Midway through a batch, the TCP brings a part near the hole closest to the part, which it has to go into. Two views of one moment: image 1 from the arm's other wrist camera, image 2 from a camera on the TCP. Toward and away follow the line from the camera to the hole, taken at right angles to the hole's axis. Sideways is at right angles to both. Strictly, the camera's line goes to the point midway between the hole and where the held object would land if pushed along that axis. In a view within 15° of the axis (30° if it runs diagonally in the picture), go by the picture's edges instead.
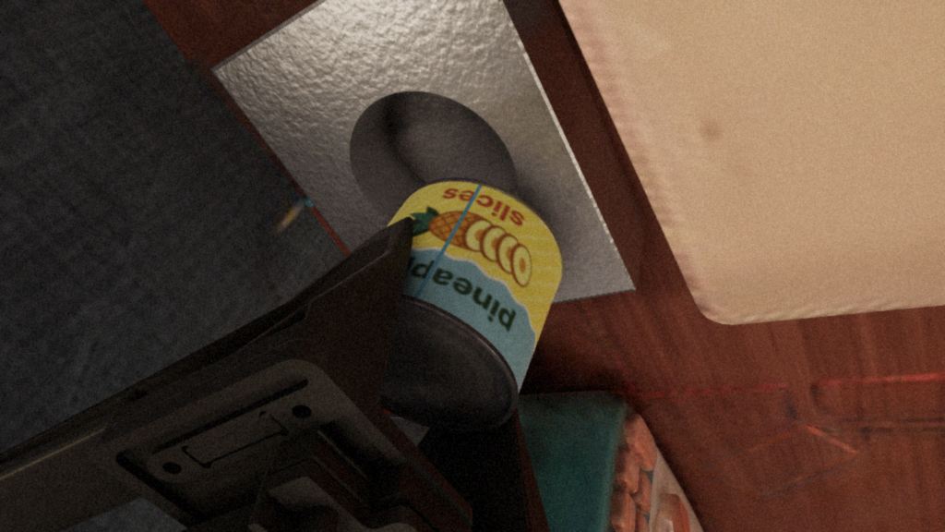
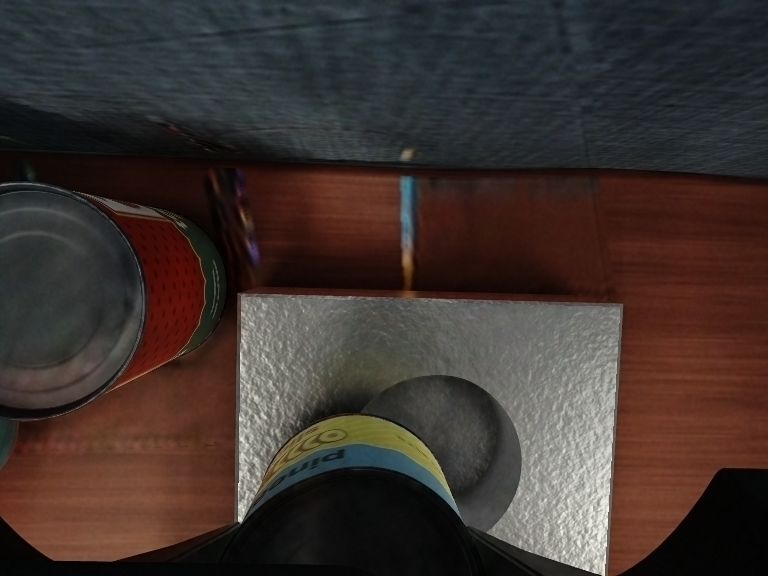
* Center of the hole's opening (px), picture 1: (430, 176)
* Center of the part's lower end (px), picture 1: (477, 250)
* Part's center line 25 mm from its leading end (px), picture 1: (452, 299)
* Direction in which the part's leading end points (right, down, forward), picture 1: [0.34, -0.67, 0.66]
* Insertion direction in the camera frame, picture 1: [0.30, -0.65, 0.70]
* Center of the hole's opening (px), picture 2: (432, 463)
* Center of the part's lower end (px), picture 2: (355, 508)
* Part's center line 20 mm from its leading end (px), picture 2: (353, 537)
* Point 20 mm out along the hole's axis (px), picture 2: (441, 488)
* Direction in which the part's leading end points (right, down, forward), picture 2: [-0.03, -0.01, 1.00]
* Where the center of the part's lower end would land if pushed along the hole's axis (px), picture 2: (355, 490)
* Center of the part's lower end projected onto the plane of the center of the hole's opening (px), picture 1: (488, 228)
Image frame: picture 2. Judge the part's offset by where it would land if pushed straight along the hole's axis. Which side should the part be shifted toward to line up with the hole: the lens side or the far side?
the lens side
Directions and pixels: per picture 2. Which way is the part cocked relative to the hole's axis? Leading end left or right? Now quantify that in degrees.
1° right
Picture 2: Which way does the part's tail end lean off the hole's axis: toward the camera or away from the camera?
Toward
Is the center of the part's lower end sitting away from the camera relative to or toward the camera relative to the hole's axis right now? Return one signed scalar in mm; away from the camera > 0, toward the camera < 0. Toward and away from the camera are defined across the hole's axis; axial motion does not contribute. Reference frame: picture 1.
8
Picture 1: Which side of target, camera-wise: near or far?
Far.
